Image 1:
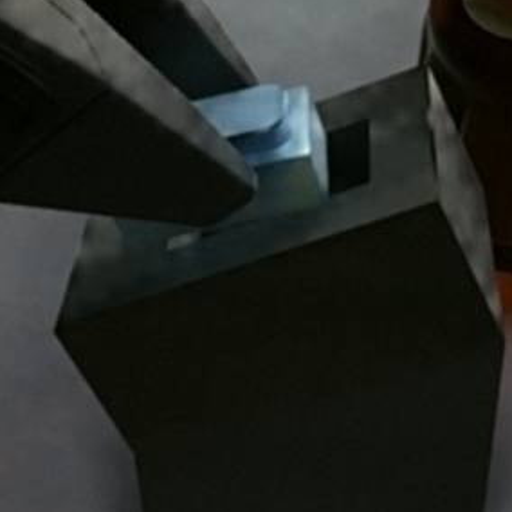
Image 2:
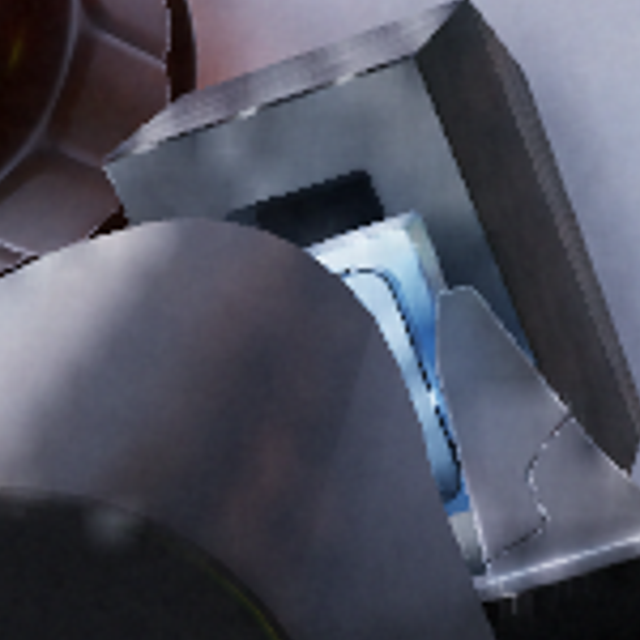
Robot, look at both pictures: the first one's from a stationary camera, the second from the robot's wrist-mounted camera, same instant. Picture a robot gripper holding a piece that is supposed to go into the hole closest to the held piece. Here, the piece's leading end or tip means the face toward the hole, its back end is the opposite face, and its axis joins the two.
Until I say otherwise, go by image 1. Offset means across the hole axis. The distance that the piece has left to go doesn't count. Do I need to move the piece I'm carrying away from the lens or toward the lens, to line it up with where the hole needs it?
I need to move it away from the lens.
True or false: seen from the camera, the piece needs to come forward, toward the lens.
False
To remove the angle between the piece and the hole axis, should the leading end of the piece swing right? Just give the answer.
yes
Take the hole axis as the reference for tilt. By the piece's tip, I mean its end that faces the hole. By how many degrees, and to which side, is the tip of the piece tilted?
4.9° to the left
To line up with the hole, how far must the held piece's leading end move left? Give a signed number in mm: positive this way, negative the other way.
-6.2
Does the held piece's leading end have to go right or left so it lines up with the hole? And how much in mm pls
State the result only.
6.2 mm right
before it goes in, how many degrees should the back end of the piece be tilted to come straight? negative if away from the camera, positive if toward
-11.0°
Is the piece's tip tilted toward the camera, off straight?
No.
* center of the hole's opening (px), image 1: (269, 183)
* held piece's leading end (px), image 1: (227, 189)
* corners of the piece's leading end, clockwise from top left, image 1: (134, 175), (325, 133), (329, 204), (124, 248)
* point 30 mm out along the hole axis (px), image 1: (186, 26)
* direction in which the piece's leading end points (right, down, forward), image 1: [0.28, 0.77, 0.57]
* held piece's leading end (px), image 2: (400, 364)
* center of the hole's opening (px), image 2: (349, 325)
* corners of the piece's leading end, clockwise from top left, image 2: (284, 255), (418, 209), (515, 472), (382, 514)
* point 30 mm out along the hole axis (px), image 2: (270, 442)
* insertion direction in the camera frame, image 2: [0.20, -0.36, 0.91]
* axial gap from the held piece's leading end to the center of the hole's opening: 4.9 mm
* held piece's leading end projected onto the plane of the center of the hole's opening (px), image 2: (410, 346)
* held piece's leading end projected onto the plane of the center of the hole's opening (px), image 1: (240, 213)
